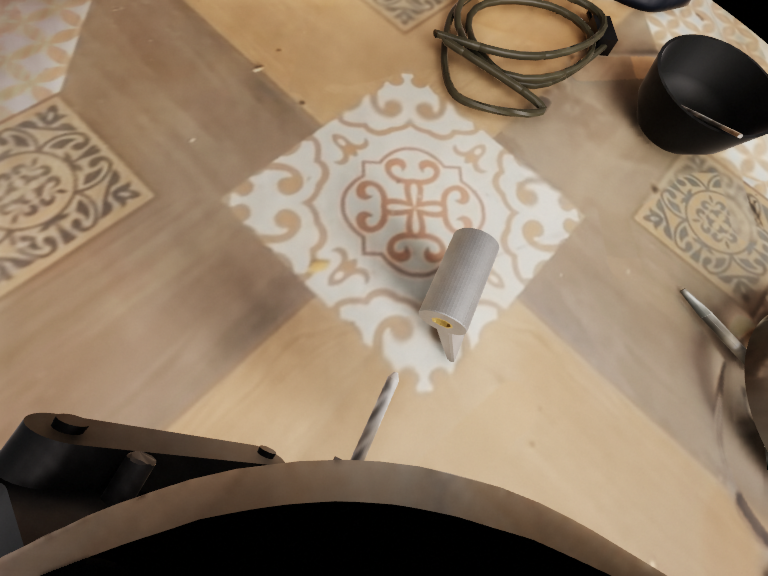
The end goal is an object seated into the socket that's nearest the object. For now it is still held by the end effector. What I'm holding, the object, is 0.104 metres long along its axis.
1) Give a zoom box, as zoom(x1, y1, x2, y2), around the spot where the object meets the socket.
zoom(300, 240, 500, 440)
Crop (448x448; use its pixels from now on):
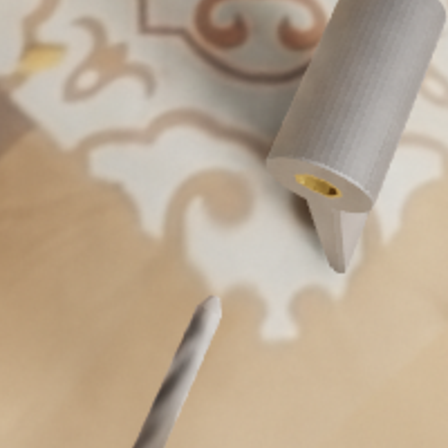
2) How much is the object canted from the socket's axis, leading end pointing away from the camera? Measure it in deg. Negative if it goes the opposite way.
-3
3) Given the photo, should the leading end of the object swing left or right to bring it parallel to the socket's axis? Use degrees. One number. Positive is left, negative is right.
0
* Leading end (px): [215, 296]
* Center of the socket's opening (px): [318, 186]
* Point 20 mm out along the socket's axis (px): [280, 275]
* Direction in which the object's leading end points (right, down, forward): [0.42, -0.86, 0.28]
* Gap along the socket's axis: 29 mm
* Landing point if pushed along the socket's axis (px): [272, 168]
